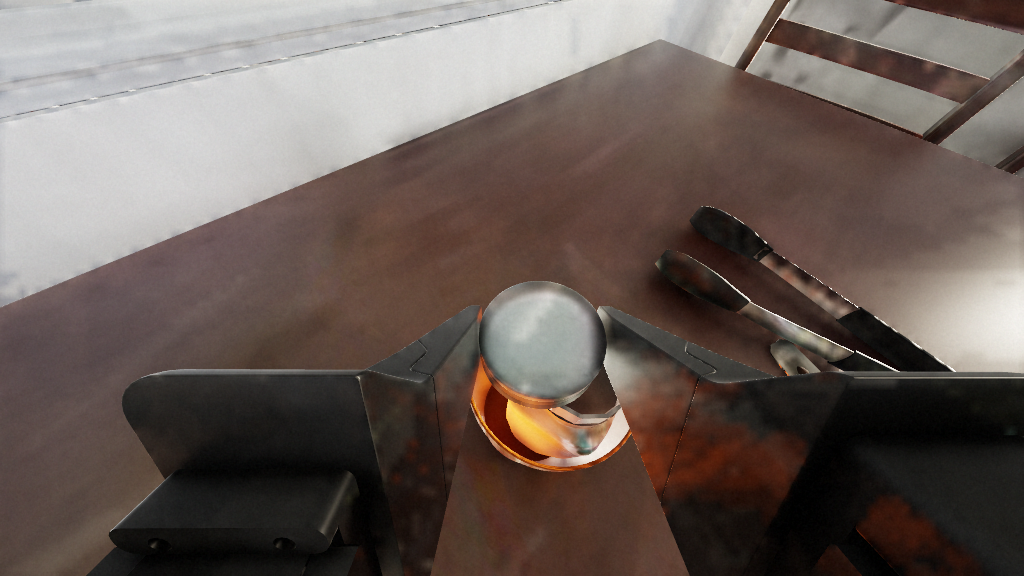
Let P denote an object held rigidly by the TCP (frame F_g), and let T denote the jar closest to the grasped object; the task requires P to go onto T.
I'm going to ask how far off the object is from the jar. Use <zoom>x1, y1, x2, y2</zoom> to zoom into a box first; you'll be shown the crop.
<zoom>400, 240, 680, 520</zoom>
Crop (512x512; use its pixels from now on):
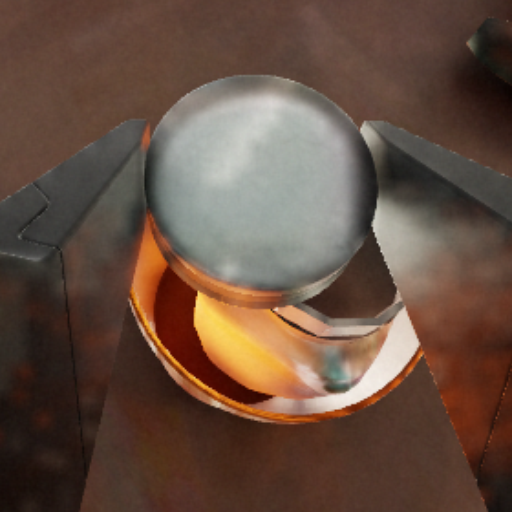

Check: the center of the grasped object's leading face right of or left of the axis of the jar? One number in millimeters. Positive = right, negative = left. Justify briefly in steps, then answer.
Lower end at (254, 196), jar at (338, 232)
Gap along the axis ≈ 4.2 mm
Pushed straight on, it lands at (250, 205)
Its miss has a component of 85.9 px left
Scale that way ≈ 4.9 px/mm
Offset = 85.9 / 4.9 = 17.5 mm
So: -17.5

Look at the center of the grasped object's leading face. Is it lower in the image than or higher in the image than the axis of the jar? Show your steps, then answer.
Lower end at (254, 196), jar at (338, 232)
Gap along the axis ≈ 4.2 mm
Pushed straight on, it lands at (250, 205)
Its miss has a component of 24.9 px up in the image
Scale that way ≈ 4.81 px/mm
Offset = 24.9 / 4.81 = 5.2 mm
So: Higher
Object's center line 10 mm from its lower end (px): (259, 175)
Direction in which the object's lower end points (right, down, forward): [-0.02, 0.55, 0.84]
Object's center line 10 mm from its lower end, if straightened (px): (263, 175)
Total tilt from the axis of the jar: 4°
